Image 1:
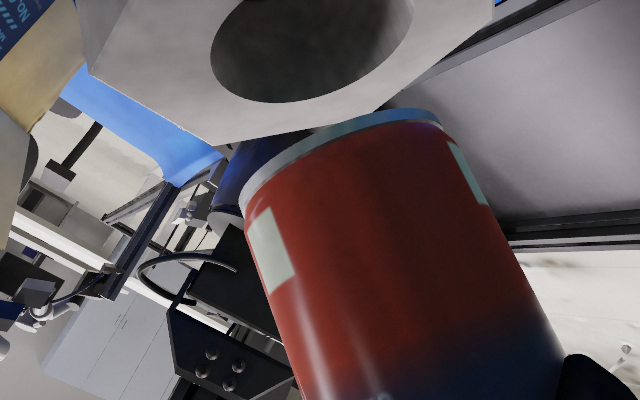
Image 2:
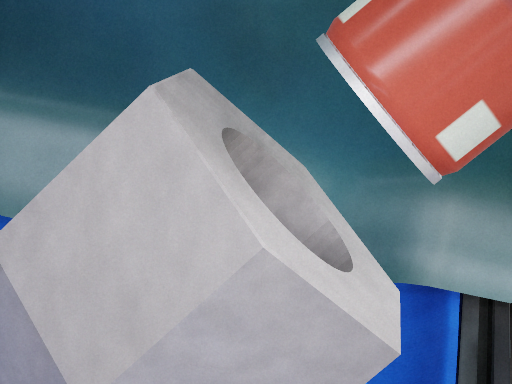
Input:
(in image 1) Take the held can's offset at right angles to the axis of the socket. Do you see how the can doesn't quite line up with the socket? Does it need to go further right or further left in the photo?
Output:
It needs to go further right.
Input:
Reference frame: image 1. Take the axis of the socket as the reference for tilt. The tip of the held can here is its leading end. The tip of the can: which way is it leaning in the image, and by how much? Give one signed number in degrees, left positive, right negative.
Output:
5°
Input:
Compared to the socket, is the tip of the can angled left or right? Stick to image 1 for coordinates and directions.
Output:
Left.
